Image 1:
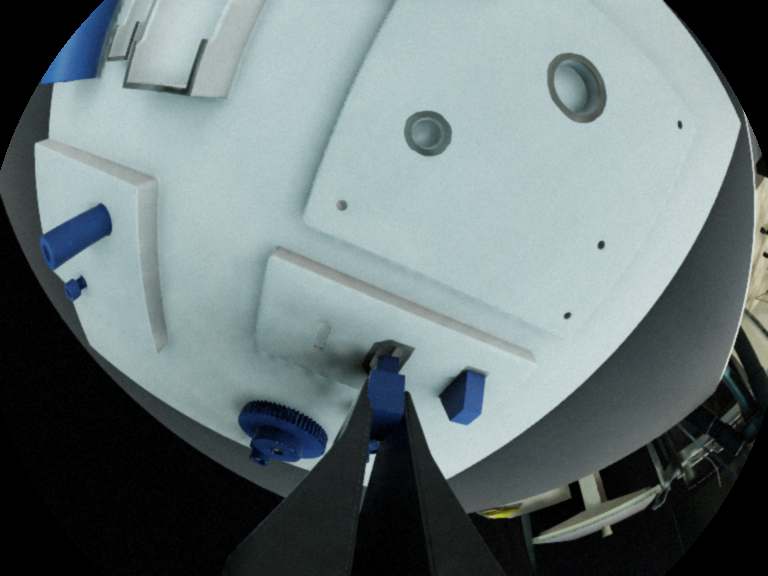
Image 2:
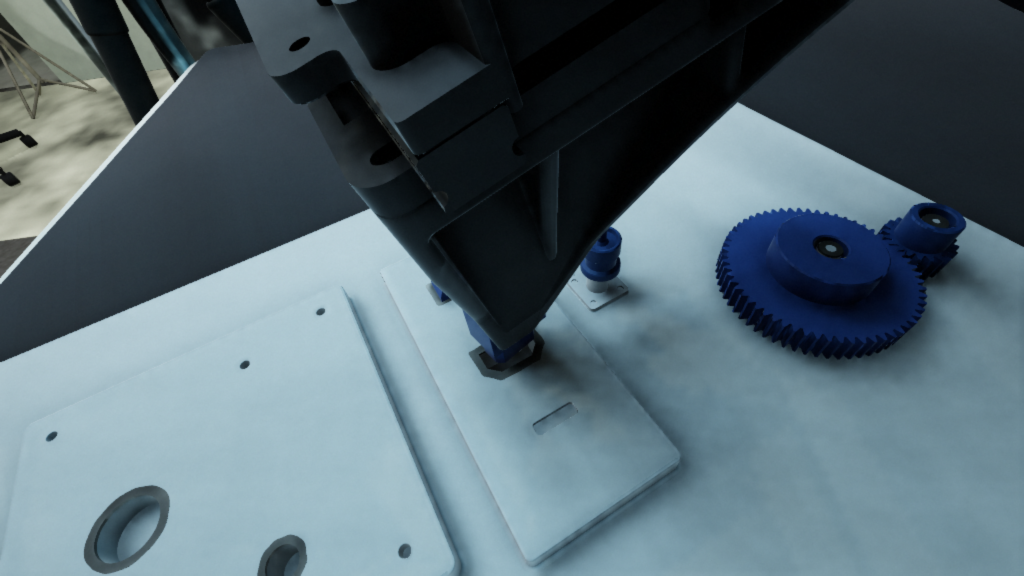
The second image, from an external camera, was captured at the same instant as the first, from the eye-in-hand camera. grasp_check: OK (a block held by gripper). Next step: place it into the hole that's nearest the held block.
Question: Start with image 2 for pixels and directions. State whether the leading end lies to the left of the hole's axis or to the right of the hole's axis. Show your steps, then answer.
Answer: Leading end at (512, 343), hole at (509, 352)
Gap along the axis ≈ 2.9 mm
Pushed straight in, it lands at (512, 347)
Its miss has a component of 4.0 px right
Scale that way ≈ 3.0 px/mm
Offset = 4.0 / 3.0 = 1.3 mm
=> Right
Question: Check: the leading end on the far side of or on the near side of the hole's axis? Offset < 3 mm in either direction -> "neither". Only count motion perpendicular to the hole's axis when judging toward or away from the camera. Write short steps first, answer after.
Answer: Image 2: leading end at (512, 343), hole at (509, 352)
Image 1: leading end at (384, 369), hole at (385, 361)
Let g be the gap along the axis, d the offset away from image 2's camera, and s the offset to the right in image 2
s ≈ 1.3 mm
In image 2 it looks 2.7 mm out along the axis: 0.52 g + 0.85 d - 0.01 s = 2.7
In image 1 it looks 0.3 mm across the axis (right is positive): 0.78 d - 0.63 s = 0.3
Solving: g = 2.9 mm, d = 1.4 mm
=> neither
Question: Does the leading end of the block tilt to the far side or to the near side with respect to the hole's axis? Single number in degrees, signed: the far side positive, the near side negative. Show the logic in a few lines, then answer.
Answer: If it were straight, the block would be seen about 32° from end-on
It's seen about 32° from end-on
Its tail end leans 32 - 32 = 0°
=> 0
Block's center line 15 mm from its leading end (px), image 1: (381, 399)
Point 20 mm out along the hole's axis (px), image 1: (380, 401)
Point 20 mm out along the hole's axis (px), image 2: (502, 317)
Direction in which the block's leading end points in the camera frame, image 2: [0.11, 0.62, 0.78]
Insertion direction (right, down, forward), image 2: [0.10, 0.63, 0.77]
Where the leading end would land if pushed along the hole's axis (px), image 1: (385, 364)
